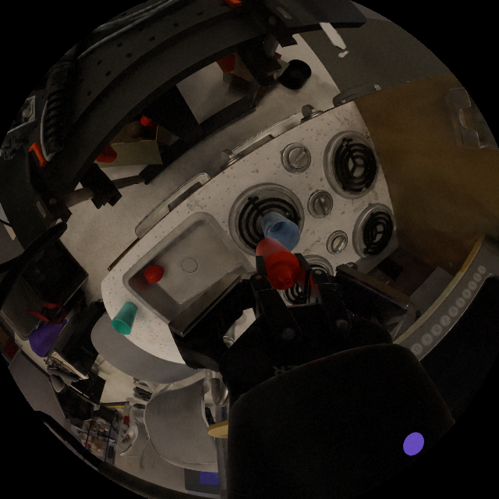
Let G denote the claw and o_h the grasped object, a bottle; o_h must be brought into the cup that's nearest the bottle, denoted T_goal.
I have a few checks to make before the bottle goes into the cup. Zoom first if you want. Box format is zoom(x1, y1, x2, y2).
zoom(180, 170, 330, 320)
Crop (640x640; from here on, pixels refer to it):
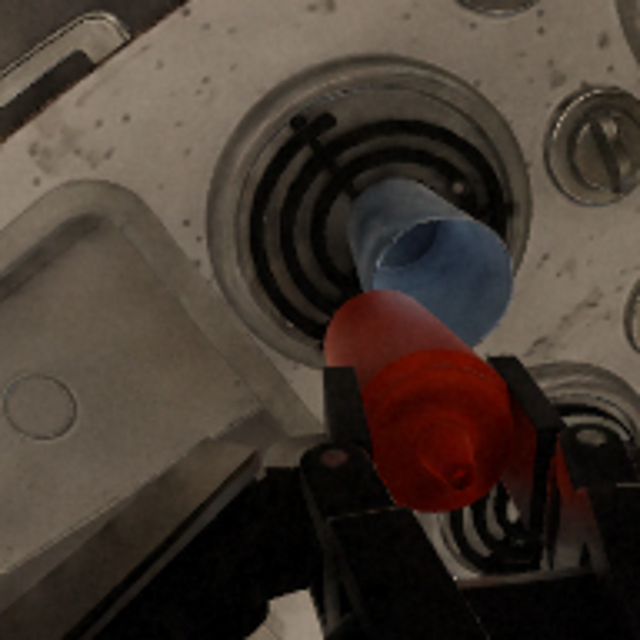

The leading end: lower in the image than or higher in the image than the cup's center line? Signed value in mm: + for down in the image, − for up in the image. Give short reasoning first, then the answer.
Leading end at (380, 344), cup at (442, 289)
Gap along the axis ≈ 14.2 mm
Pushed straight in, it lands at (369, 324)
Its miss has a component of 31.2 px down in the image
Scale that way ≈ 2.98 px/mm
Offset = 31.2 / 2.98 = 10.5 mm
So: 10.5

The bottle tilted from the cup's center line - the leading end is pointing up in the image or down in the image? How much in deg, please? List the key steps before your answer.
Leading end at (380, 344)
50 mm back along its center line: (408, 390)
If it were straight, that would be at (428, 432)
The difference has a component of 41.4 px up in the image
At about 3.66 px/mm, that's 41.4 / 3.66 = 11.3 mm
Its tail end leans asin(11.3 / 50) = 13° that way, so its leading end points down in the image
So: down, 13°

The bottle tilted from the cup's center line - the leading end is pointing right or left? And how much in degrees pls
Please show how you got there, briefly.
Leading end at (380, 344)
50 mm back along its center line: (408, 390)
If it were straight, that would be at (428, 432)
The difference has a component of 21.1 px left
At about 4.06 px/mm, that's 21.1 / 4.06 = 5.2 mm
Its tail end leans asin(5.2 / 50) = 6° that way, so its leading end points right
So: right, 6°

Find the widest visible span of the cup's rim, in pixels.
146 px

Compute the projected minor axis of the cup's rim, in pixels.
129 px

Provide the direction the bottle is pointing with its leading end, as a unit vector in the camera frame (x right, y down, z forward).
[-0.03, -0.21, 0.98]

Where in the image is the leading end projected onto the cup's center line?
(457, 307)
